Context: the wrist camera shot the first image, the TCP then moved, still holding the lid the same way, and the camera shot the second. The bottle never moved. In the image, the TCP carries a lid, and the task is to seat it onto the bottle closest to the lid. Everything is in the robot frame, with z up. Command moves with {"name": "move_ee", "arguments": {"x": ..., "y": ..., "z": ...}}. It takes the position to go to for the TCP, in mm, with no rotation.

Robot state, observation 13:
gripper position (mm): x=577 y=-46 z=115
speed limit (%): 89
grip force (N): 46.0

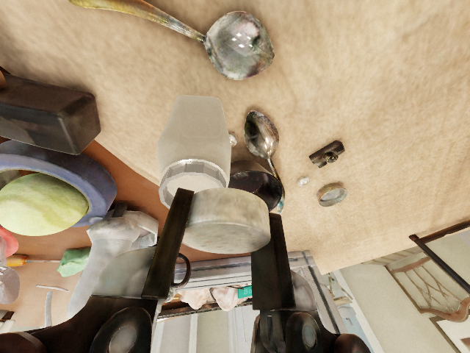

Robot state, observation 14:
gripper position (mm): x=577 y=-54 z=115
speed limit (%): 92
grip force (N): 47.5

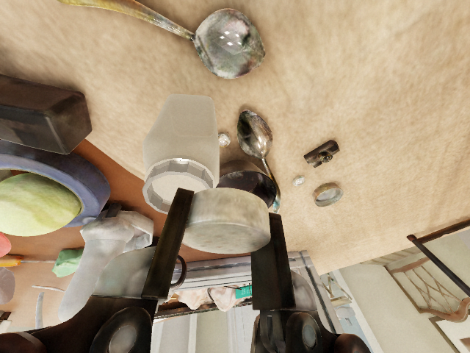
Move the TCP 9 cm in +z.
{"name": "move_ee", "arguments": {"x": 577, "y": -54, "z": 205}}
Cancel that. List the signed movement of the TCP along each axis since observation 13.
x=0 y=-8 z=0
